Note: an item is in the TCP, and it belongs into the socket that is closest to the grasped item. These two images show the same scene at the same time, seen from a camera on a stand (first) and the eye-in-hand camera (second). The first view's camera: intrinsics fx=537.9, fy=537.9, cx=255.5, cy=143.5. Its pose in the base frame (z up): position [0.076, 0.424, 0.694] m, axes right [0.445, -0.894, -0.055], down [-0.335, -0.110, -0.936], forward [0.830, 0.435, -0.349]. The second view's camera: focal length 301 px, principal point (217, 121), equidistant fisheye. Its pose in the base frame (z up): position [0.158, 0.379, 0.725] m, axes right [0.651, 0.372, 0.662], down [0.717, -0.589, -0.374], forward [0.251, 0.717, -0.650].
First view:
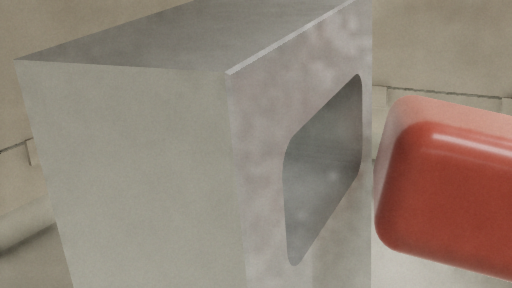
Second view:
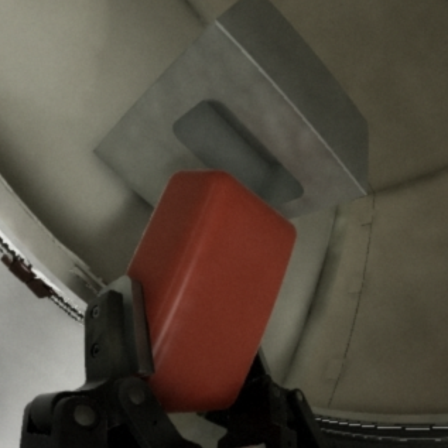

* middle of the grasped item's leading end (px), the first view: (382, 157)
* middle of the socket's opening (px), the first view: (330, 160)
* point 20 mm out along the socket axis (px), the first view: (400, 169)
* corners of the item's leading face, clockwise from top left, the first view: (390, 98), (398, 130), (370, 236), (370, 174)
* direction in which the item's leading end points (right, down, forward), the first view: [-0.96, -0.23, 0.15]
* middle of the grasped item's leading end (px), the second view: (242, 198)
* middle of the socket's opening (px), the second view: (237, 161)
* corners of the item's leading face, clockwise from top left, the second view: (179, 166), (225, 165), (297, 223), (253, 219)
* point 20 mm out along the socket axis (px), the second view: (222, 193)
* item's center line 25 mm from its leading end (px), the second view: (223, 248)
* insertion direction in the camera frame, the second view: [0.37, -0.59, 0.72]
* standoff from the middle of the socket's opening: 12.1 mm
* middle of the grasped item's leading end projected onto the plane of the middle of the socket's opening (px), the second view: (250, 179)
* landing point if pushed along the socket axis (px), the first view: (342, 152)
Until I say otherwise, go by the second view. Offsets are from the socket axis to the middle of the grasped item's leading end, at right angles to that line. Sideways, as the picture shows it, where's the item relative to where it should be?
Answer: Too far right
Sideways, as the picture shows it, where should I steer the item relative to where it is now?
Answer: Further left
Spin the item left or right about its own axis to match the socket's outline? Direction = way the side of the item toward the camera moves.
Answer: left
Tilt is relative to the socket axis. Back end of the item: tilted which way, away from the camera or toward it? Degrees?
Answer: Away from the camera, 18°
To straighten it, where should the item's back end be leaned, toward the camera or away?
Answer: It should be leaned toward the camera.
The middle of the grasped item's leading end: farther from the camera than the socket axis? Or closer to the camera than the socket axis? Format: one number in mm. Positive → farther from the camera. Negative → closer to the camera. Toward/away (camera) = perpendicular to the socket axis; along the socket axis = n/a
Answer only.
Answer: +8.0
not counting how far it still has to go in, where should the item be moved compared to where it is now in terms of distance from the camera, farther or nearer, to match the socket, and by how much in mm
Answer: nearer, 8.0 mm
